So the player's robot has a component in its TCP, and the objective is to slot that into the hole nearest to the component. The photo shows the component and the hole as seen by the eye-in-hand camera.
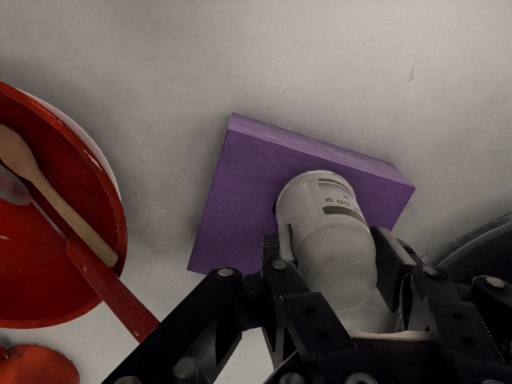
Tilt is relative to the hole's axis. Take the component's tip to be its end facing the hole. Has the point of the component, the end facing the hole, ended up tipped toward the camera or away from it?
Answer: Away from it

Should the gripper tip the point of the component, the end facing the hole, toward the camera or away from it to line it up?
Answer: Toward the camera

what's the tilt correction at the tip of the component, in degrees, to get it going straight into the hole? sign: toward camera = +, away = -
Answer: +4°

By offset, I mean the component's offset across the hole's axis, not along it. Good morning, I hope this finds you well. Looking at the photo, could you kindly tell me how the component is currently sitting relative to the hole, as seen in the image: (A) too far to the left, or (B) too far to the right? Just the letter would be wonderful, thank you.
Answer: B

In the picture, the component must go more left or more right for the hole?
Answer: More left

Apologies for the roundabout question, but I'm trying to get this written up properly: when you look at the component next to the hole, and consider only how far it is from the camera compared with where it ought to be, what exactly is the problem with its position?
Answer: It's too close to the camera
